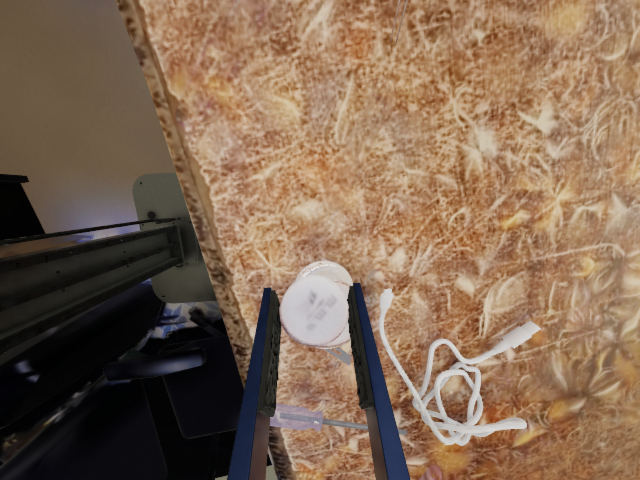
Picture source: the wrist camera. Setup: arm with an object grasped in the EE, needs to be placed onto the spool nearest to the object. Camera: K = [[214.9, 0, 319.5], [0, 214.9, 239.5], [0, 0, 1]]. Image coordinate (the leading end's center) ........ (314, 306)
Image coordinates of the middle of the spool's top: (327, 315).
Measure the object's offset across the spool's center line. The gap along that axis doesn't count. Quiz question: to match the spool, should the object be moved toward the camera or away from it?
Away from it
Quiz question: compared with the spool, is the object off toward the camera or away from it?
Toward it
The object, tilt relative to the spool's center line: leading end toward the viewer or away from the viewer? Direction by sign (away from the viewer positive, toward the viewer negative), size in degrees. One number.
10
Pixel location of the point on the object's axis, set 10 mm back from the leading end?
(314, 312)
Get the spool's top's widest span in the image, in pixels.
77 px
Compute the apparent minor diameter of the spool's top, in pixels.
69 px
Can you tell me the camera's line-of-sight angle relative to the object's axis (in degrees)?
18°
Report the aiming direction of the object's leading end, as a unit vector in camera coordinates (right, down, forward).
[-0.01, -0.02, 1.00]
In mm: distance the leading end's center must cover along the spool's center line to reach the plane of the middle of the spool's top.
13.2 mm
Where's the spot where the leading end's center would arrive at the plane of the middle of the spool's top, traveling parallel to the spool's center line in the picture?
(314, 297)
